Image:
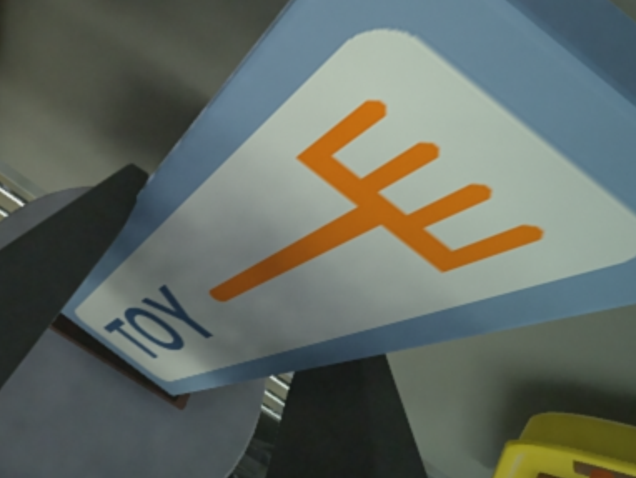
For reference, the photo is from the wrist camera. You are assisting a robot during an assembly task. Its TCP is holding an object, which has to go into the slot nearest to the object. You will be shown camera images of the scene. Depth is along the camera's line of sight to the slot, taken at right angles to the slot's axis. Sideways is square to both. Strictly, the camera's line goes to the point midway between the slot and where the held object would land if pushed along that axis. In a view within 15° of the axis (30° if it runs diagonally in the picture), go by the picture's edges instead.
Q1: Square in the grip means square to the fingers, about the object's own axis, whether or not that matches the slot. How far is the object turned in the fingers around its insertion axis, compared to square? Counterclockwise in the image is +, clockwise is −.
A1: -6°
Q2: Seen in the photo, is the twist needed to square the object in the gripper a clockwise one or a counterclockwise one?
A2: It's a counterclockwise twist.
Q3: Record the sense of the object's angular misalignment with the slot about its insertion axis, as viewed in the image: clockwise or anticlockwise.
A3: clockwise
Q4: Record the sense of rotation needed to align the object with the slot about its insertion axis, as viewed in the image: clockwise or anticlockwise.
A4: anticlockwise
